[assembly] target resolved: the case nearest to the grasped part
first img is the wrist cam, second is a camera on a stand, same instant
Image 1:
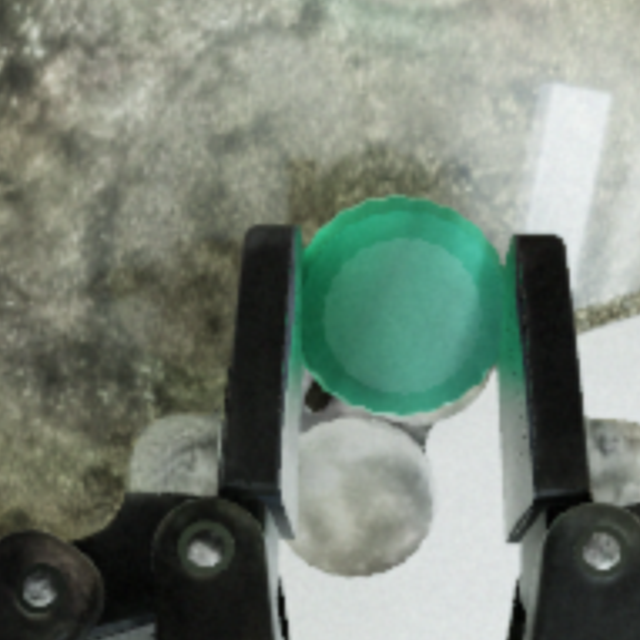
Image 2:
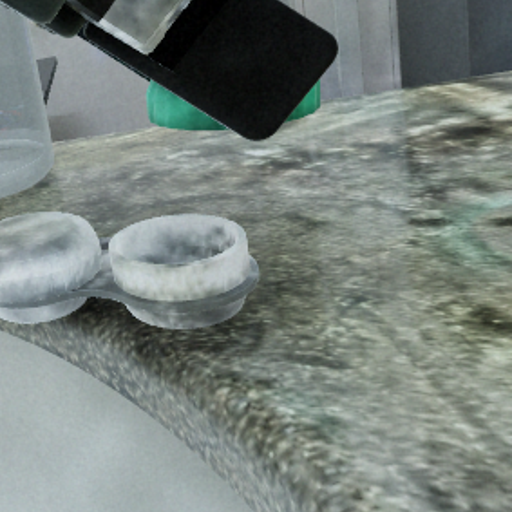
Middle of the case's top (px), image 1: (421, 354)
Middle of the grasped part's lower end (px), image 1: (398, 302)
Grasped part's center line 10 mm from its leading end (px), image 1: (402, 316)
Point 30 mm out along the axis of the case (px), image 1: (438, 418)
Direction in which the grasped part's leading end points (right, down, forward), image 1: [0.00, -0.14, 0.99]
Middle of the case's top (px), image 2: (174, 238)
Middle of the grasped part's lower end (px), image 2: (230, 112)
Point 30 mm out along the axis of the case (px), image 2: (153, 97)
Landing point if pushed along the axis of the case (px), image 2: (243, 215)
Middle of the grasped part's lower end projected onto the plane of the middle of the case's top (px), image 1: (390, 268)

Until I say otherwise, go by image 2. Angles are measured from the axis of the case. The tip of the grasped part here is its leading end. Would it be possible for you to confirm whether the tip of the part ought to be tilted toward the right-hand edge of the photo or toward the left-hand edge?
It ought to be tilted toward the right-hand edge.

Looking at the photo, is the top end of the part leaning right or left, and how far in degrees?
Right, 3°

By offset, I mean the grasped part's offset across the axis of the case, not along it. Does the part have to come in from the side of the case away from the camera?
Yes

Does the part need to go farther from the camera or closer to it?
Closer to the camera, by 8.9 mm.
